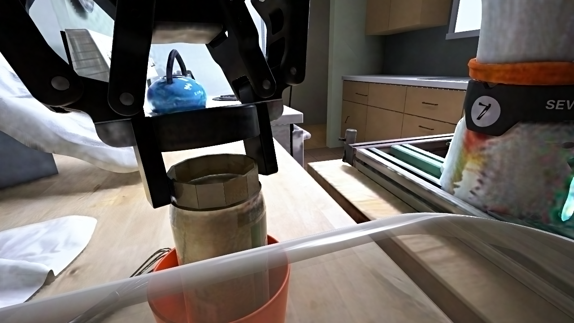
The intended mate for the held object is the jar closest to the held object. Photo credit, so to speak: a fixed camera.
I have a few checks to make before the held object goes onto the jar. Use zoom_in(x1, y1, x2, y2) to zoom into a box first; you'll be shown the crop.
zoom_in(90, 50, 290, 250)
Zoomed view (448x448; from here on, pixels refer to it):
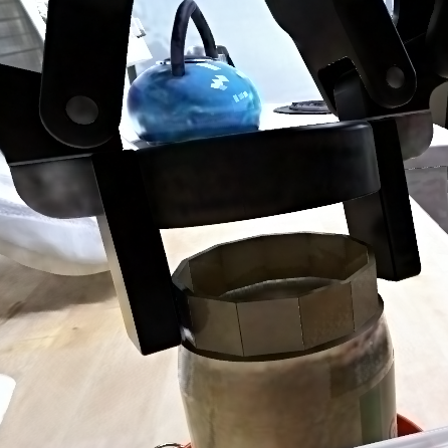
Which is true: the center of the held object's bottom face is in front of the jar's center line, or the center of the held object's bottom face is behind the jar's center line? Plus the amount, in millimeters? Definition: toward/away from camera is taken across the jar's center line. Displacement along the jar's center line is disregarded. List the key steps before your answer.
Lower end at (267, 207), jar at (277, 261)
Gap along the axis ≈ 11.4 mm
Pushed straight on, it lands at (274, 258)
Its miss has a component of 3.4 px away from the viewer
Scale that way ≈ 1.52 px/mm
Offset = 3.4 / 1.52 = 2.2 mm
Answer: Behind, 2.2 mm
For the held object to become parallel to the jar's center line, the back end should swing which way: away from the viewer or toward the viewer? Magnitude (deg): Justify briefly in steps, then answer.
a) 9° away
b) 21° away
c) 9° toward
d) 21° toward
If it were straight, the held object would be seen about 75° from end-on
It's seen about 84° from end-on
Its back end leans 84 - 75 = 9° away from the viewer, so its lower end points toward the viewer
Answer: c
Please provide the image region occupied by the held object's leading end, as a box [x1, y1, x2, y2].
[144, 188, 381, 233]
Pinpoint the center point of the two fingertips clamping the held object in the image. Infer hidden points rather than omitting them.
(286, 314)
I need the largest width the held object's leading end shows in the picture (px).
240 px
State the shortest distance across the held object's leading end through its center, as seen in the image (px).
25 px
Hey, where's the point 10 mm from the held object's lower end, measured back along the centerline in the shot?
(258, 160)
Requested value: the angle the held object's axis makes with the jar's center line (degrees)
9°
